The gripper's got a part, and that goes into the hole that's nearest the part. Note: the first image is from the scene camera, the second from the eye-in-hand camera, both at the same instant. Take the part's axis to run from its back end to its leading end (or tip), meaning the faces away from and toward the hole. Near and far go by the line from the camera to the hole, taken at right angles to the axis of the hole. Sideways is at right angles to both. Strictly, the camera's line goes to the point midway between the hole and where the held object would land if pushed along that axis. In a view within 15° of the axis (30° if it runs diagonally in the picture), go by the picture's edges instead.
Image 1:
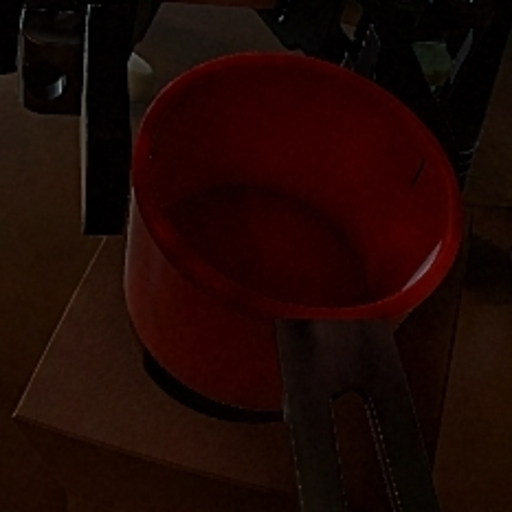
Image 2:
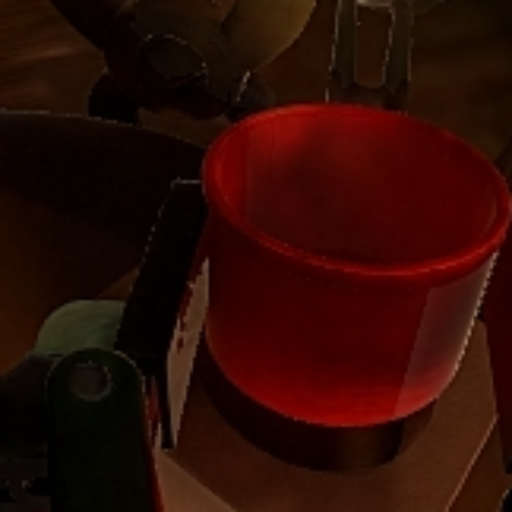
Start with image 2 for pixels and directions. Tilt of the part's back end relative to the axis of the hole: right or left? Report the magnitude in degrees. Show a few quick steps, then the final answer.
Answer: Leading end at [333, 329]
30 mm back along its center line: [355, 201]
If it were straight, that would be at [396, 226]
The difference has a component of 49.1 px left
At about 6.0 px/mm, that's 49.1 / 6.0 = 8.2 mm
Its back end leans asin(8.2 / 30) = 16° that way, so its leading end points right
So: left, 16°
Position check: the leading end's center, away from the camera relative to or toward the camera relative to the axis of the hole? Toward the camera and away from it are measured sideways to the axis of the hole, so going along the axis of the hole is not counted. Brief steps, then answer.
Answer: Image 2: leading end at [333, 329], hole at [319, 356]
Image 1: leading end at [255, 288], hole at [257, 306]
Let g be the gap along the axis, d the offset away from image 2's camera, and s the offset to the right in image 2
s ≈ -0.3 mm
In image 2 it looks 6.0 mm out along the axis: 0.63 g + 0.78 d = 6.0
In image 1 it looks 3.3 mm out along the axis: 0.58 g - 0.79 d + 0.2 s = 3.3
Solving: g = 7.7 mm, d = 1.4 mm
So: away
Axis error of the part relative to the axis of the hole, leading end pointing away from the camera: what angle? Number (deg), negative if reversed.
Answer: -3
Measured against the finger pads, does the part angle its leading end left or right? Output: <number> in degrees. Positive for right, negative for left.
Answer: 0
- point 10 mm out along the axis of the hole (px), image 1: [254, 274]
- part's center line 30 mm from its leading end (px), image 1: [297, 190]
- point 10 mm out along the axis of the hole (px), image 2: [336, 328]
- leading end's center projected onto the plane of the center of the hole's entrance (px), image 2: [320, 350]
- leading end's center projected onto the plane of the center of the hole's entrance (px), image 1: [257, 311]
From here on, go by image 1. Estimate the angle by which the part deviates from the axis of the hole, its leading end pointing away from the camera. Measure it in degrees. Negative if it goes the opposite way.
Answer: 7
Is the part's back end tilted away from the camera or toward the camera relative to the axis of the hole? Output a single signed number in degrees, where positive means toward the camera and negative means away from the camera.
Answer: 7
